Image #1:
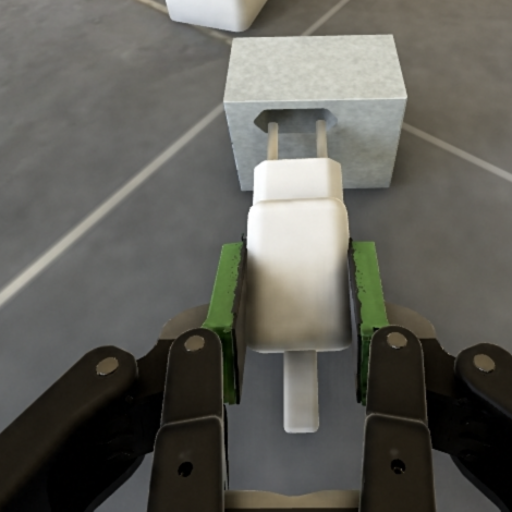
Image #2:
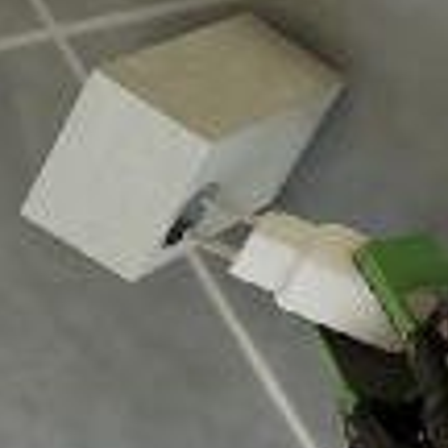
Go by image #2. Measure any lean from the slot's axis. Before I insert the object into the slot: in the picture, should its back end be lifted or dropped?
Dropped
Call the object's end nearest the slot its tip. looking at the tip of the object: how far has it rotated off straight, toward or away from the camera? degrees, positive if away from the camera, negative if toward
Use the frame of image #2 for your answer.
-8°
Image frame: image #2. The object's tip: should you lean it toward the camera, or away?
away
